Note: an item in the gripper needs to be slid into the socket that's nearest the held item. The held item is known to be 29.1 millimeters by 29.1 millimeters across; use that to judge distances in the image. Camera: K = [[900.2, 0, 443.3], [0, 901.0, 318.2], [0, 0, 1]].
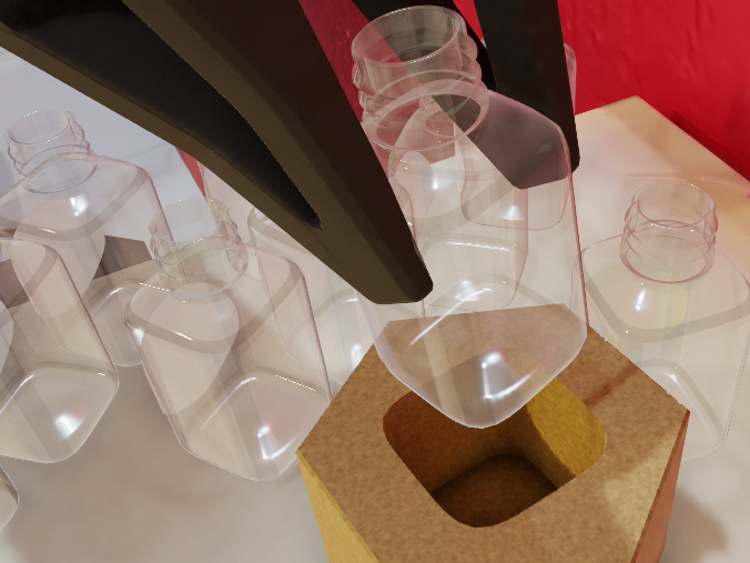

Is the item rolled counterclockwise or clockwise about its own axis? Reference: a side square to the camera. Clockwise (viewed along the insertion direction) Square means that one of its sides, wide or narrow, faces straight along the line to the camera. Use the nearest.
Counterclockwise
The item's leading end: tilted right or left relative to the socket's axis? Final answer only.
Right
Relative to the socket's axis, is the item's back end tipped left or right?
Left
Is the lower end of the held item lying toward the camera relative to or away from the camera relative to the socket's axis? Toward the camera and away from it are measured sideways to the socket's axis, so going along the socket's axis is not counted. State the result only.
Away
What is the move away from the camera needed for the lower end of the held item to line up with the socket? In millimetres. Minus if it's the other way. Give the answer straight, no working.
-13.0
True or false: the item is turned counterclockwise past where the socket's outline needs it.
True
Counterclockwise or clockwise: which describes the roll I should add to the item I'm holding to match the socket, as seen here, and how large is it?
Clockwise, 8°.
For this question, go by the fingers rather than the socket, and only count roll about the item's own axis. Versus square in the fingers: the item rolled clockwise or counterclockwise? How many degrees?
Clockwise, 1°
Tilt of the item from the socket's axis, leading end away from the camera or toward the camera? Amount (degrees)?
Away, 1°
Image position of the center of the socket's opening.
(492, 429)
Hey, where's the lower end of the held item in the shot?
(485, 351)
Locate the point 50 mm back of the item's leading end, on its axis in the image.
(423, 98)
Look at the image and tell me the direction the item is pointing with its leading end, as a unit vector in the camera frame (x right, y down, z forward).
[0.19, 0.68, 0.71]
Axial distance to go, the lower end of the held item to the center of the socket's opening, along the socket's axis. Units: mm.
4.6 mm
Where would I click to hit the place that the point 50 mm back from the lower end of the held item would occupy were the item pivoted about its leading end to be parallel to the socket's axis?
(470, 87)
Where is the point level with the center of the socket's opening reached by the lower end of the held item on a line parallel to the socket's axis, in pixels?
(486, 369)
